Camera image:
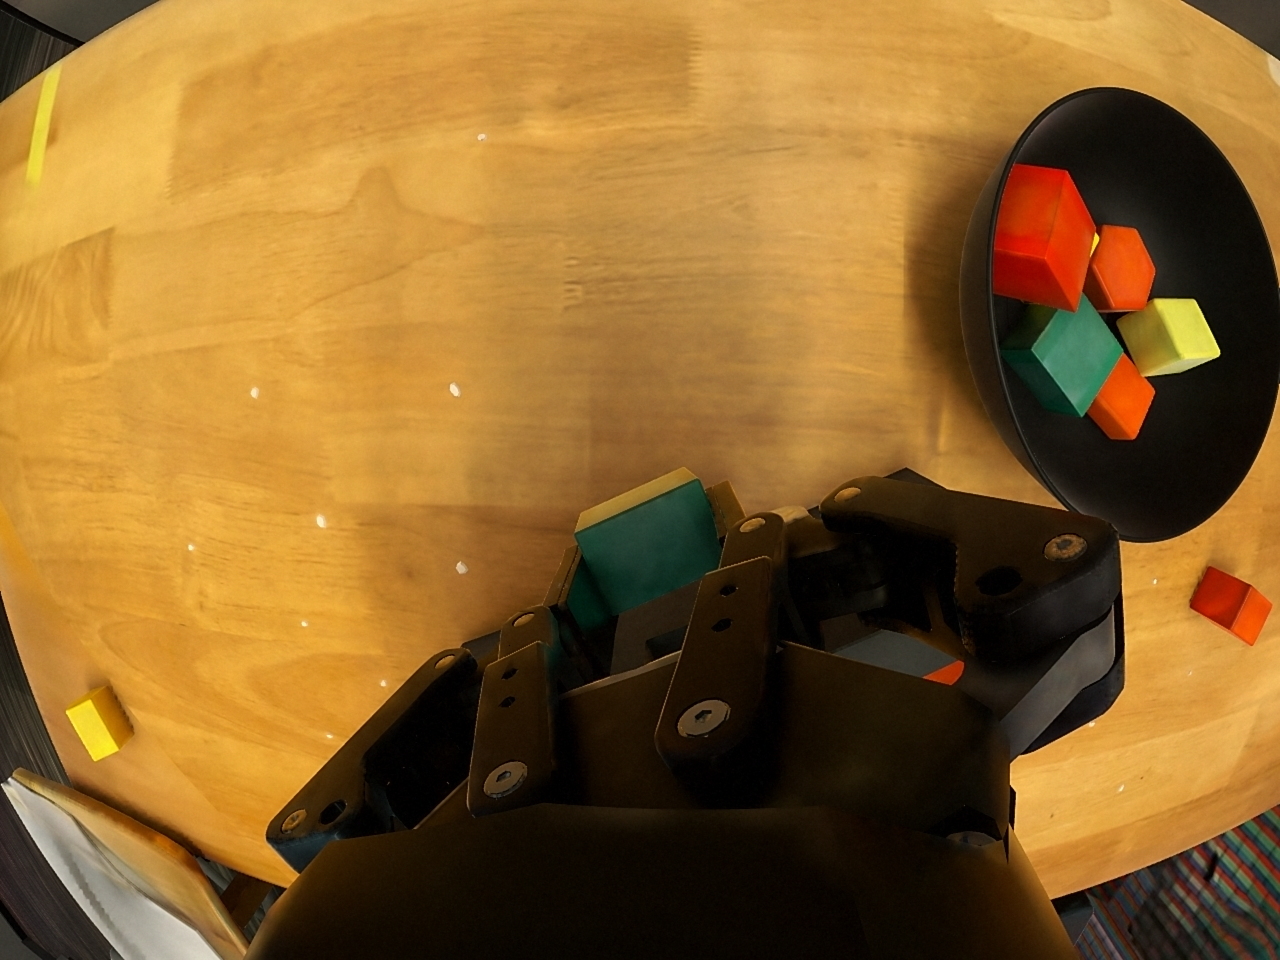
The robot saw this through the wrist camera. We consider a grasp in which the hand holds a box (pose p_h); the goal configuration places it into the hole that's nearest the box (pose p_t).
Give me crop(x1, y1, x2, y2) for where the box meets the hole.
crop(590, 430, 920, 760)
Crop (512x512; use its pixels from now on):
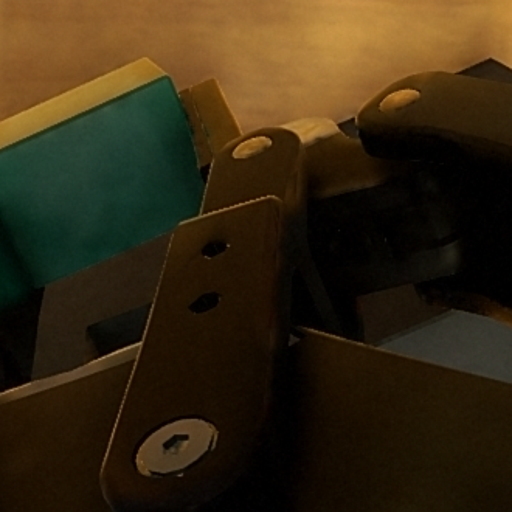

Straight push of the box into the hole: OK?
Not yet. Swing the box's back end 3° closer to the camera, pivoting on its leading end. Turn it 7° clockwise, as seen from its back end. Move the box 1.0 mm farther from the camera. Then guide it straight in.

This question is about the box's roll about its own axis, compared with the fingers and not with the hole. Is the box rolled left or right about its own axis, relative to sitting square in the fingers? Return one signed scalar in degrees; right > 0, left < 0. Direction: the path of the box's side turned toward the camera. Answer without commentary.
+7

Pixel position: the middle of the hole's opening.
(171, 333)

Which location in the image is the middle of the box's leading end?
(121, 224)

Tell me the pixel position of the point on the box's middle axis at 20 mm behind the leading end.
(75, 123)

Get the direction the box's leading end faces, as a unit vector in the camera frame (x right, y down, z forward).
[0.41, 0.90, 0.12]

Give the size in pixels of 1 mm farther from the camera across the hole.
2.3

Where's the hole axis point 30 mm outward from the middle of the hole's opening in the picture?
(108, 194)

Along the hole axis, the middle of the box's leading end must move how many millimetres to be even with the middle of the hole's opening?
24.2 mm

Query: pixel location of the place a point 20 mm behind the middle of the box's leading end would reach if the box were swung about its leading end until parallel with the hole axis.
(76, 124)

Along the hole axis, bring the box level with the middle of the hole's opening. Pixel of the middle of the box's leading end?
(171, 335)
